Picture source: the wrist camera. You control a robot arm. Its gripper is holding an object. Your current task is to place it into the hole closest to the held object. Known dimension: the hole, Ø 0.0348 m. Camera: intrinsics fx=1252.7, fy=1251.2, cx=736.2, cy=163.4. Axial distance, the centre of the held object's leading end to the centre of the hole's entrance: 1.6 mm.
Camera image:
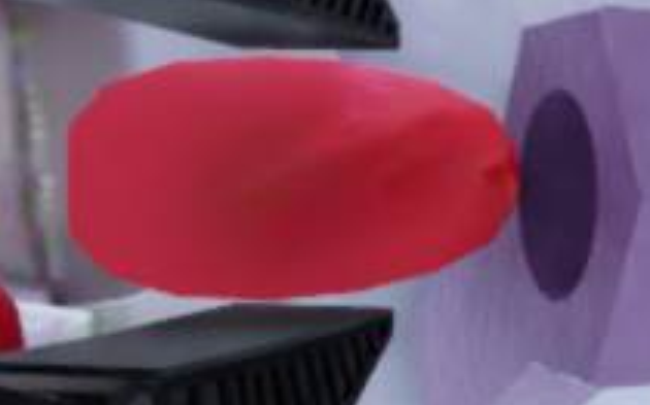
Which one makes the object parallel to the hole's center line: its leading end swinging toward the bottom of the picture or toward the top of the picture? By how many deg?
down, 1°

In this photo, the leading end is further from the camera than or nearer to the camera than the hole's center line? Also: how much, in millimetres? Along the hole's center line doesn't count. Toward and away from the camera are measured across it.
further, 15 mm

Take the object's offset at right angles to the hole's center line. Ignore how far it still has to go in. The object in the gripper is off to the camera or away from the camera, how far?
Away from the camera, 15 mm.

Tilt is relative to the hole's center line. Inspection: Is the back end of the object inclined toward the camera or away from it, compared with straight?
The back end is inclined 6° away from the camera.

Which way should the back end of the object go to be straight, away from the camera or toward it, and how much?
Toward the camera, 6 degrees.
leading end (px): (514, 175)
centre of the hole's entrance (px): (554, 194)
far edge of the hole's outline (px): (517, 193)
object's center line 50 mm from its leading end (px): (197, 178)
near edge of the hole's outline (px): (597, 195)
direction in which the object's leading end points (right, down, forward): [0.91, 0.00, 0.41]
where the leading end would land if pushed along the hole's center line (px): (523, 175)
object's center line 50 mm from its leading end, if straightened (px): (199, 171)
